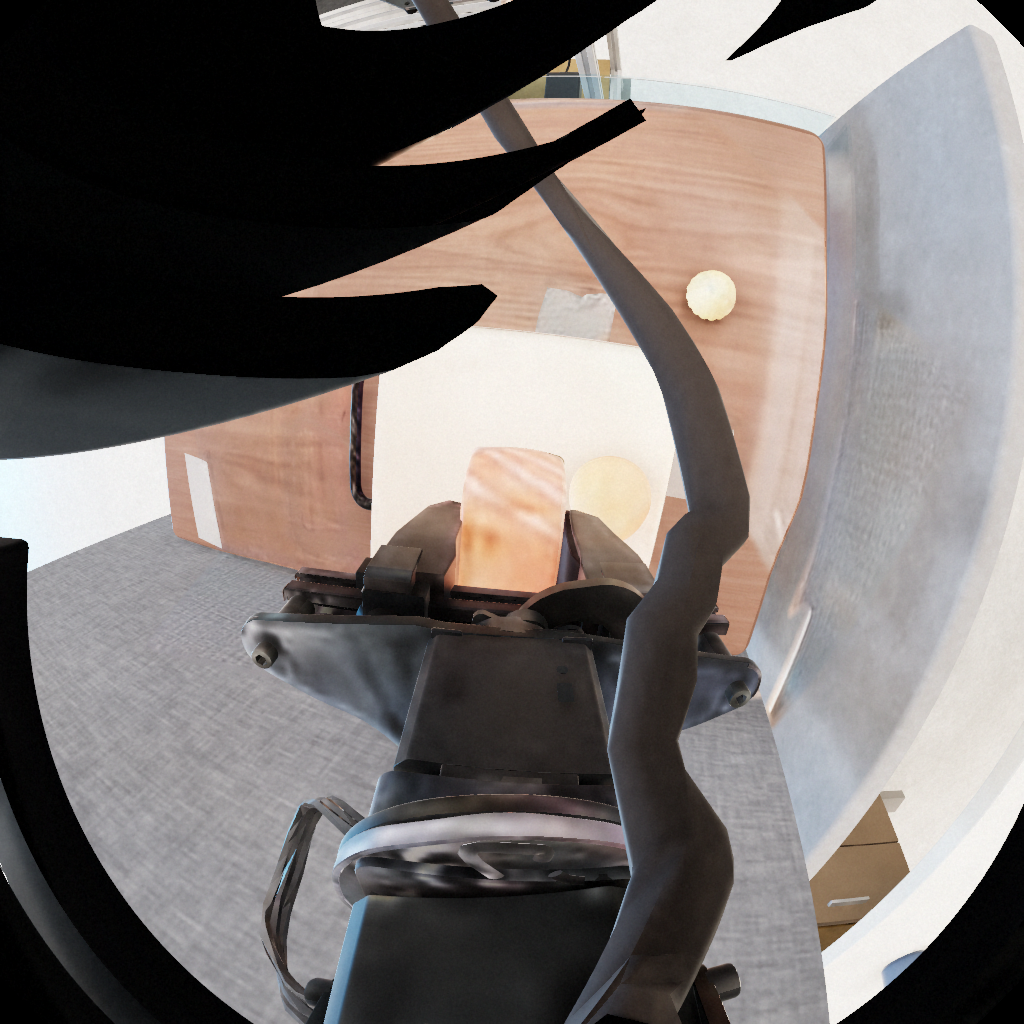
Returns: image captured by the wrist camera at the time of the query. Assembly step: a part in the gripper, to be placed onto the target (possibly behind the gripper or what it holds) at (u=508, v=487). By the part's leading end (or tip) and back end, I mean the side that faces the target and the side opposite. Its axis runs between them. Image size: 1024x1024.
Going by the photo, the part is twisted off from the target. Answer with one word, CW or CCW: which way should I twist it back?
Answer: CW
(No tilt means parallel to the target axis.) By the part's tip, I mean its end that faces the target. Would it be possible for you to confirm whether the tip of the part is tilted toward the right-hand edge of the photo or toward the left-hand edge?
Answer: It is tilted toward the left-hand edge.
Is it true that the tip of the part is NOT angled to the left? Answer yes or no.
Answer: no
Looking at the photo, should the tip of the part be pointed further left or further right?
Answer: It should be pointed further right.
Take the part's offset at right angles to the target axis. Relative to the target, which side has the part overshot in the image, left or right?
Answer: Right
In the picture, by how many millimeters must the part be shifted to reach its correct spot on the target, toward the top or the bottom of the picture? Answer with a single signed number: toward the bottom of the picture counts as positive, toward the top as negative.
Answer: +4.6 mm
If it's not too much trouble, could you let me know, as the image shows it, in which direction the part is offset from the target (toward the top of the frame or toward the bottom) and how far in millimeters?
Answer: Toward the top of the frame, 4.6 mm
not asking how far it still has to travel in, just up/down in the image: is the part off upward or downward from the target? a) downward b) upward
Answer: b
